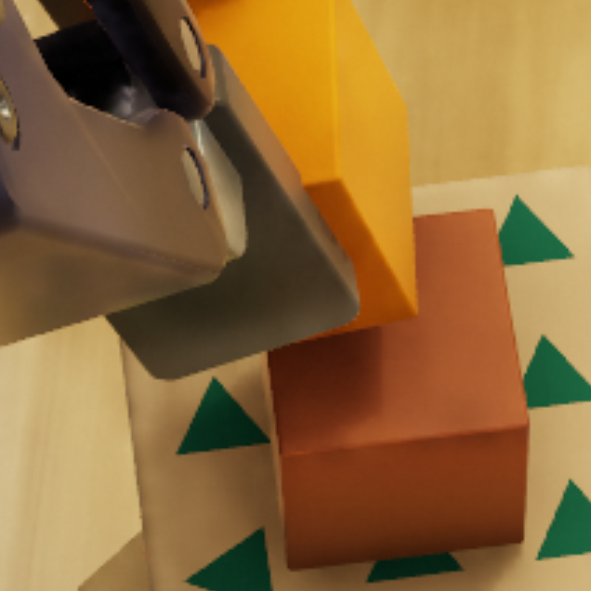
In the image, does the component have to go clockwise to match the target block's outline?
No.

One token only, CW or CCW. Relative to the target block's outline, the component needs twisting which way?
CCW

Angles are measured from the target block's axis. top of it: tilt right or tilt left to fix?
right

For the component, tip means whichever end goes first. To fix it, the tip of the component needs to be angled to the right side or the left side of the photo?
It needs to be angled to the left side.

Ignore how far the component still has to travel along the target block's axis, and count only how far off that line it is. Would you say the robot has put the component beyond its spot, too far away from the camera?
Yes

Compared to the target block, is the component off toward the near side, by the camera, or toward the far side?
Toward the far side, 8 mm.

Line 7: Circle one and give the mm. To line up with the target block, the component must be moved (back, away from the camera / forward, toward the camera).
Forward, toward the camera, 8 mm

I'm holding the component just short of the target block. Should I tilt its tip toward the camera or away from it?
Away from the camera.

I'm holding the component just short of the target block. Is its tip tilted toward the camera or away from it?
Toward the camera.

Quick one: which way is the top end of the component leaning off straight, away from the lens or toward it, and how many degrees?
Away from the lens, 3°

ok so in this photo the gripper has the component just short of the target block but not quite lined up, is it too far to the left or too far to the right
too far to the left

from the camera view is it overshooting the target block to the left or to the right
to the left
